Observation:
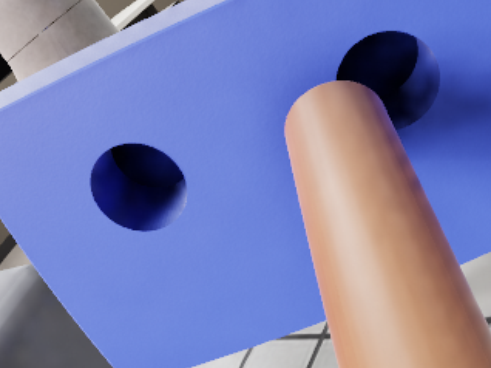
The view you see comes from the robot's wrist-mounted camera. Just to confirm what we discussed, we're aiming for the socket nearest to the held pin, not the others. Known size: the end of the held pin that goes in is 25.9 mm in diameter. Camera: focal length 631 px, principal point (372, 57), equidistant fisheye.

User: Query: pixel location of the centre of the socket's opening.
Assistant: (388, 82)
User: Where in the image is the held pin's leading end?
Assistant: (335, 123)
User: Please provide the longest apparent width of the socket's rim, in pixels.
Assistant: 106 px
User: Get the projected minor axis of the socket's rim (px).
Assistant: 98 px
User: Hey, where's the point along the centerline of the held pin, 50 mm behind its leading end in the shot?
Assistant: (385, 267)
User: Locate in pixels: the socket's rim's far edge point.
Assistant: (405, 127)
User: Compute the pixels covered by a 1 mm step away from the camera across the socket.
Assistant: 3.5
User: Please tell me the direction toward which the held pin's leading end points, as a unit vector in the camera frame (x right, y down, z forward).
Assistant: [-0.23, -0.46, 0.86]
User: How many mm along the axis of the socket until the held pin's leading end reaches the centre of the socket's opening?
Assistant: 11.0 mm
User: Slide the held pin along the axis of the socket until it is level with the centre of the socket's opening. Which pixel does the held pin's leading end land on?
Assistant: (331, 107)
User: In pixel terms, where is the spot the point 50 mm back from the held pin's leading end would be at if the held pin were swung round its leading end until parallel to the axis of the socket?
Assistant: (363, 230)
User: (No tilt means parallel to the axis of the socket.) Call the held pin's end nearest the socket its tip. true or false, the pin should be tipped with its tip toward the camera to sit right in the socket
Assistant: false
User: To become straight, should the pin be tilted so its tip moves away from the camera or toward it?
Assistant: It should be tilted so its tip moves away from the camera.
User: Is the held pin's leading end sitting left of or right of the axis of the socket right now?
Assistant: Left
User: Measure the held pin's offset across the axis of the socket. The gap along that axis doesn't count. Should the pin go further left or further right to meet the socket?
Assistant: right
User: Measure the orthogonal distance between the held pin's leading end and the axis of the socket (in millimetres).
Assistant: 16.7 mm
